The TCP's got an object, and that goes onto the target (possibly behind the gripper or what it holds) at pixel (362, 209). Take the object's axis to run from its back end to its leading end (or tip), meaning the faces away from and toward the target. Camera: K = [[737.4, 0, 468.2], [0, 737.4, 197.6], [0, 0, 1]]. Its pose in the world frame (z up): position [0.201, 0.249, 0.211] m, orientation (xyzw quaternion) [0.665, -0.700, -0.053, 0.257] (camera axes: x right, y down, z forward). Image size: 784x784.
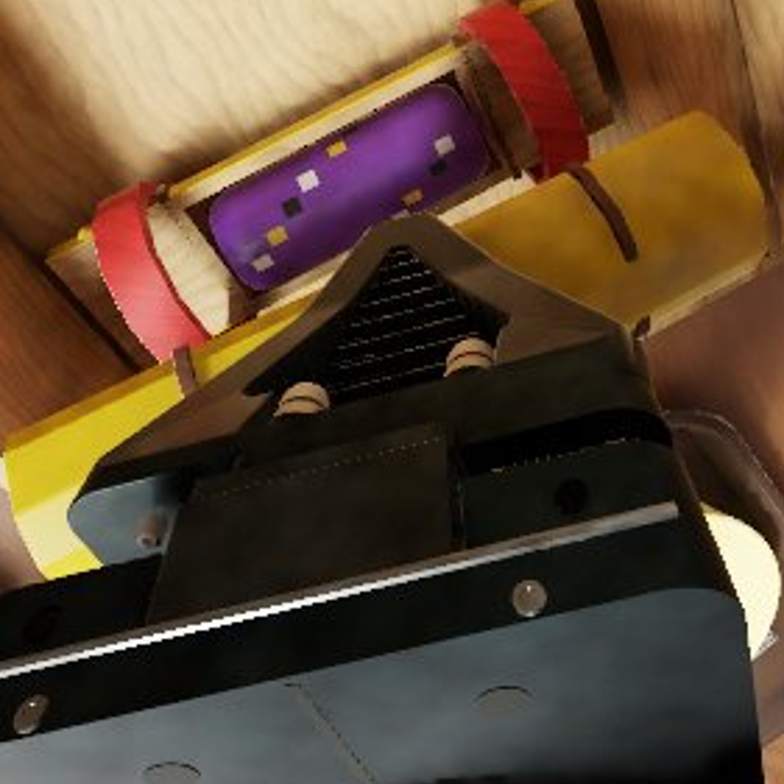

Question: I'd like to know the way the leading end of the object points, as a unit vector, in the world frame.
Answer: [-0.01, 0.10, -0.99]
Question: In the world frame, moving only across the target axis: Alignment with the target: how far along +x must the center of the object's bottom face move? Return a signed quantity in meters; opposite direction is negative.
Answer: 0.0106
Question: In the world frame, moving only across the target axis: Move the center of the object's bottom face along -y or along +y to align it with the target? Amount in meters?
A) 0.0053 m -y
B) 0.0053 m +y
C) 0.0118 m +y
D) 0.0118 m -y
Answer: B
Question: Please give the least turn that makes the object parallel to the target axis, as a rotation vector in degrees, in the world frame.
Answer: [-6, 0, 0]
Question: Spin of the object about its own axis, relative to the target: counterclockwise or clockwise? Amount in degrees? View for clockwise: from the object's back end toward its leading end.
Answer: 7° clockwise
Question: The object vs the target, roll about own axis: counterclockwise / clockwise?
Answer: clockwise
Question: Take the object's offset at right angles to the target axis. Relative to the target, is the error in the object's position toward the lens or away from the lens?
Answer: Away from the lens
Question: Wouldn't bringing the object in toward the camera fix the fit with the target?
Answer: Yes
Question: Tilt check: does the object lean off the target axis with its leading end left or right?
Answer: left
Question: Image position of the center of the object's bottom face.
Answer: x=419, y=331
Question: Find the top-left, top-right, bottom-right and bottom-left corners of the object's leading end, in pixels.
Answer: x=1, y=429, x=695, y=102, x=714, y=261, x=128, y=572
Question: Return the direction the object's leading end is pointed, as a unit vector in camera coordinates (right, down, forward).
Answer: [-0.39, -0.40, 0.83]
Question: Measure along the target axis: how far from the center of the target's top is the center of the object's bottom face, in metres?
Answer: 0.0401 m
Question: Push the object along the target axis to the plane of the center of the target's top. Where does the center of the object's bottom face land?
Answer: x=384, y=243
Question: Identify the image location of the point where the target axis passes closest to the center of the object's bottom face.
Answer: x=394, y=292
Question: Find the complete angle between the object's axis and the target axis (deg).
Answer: 6
